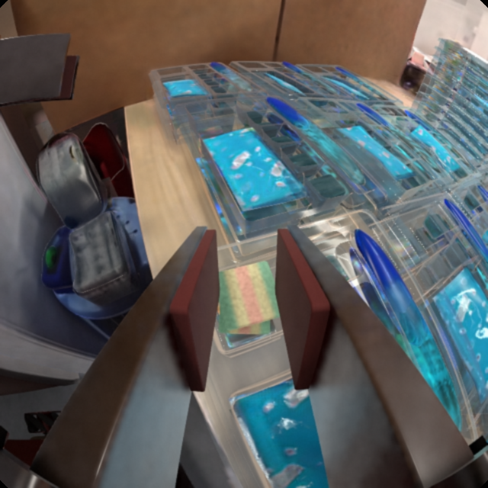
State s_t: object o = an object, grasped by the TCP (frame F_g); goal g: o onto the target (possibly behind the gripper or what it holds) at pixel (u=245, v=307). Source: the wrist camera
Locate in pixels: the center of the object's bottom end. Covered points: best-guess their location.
(248, 295)
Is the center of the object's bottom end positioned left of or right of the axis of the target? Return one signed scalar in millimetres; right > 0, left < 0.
0.1
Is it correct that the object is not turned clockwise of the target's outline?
Yes
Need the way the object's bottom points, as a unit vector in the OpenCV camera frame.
[0.00, 0.55, 0.83]
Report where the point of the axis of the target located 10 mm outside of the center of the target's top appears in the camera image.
(246, 299)
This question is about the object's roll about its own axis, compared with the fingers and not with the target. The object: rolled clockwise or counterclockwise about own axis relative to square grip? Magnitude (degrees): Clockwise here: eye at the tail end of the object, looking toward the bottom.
15° counterclockwise
